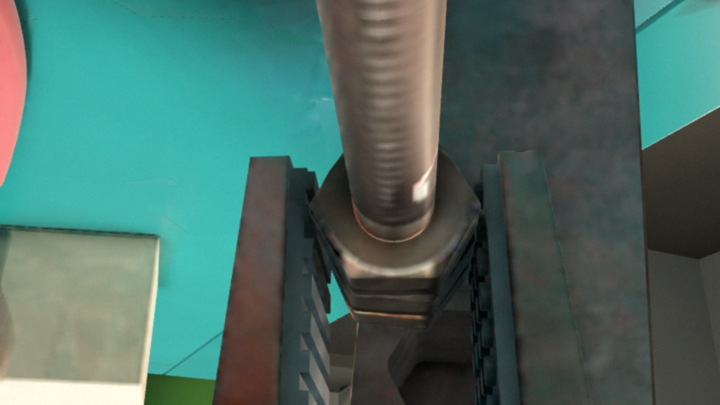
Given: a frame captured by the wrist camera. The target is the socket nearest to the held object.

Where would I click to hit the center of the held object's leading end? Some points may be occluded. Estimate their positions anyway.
(397, 267)
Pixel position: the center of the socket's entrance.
(453, 368)
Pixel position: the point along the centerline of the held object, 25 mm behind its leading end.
(393, 196)
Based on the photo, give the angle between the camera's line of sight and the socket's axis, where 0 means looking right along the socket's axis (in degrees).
12.0
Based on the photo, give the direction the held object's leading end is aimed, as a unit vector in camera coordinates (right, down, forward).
[0.09, 0.42, 0.90]
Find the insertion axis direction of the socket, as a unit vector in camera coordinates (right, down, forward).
[0.08, 0.43, 0.90]
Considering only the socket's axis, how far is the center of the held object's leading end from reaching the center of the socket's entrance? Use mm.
Unclear from nearly end-on: probably 12 to 26 mm. A look from the side would help.
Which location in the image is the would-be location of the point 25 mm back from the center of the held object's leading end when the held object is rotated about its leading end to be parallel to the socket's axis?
(395, 193)
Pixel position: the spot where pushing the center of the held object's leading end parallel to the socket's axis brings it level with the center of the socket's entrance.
(399, 313)
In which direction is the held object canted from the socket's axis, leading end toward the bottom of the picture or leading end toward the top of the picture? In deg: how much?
0.6° up
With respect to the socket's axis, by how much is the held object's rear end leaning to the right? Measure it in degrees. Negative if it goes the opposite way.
-0.4
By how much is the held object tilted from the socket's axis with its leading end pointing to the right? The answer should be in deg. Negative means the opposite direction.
0.4
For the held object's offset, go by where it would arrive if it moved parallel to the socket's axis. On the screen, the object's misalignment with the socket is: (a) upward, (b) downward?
(a) upward
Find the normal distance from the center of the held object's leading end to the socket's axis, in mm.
11.9
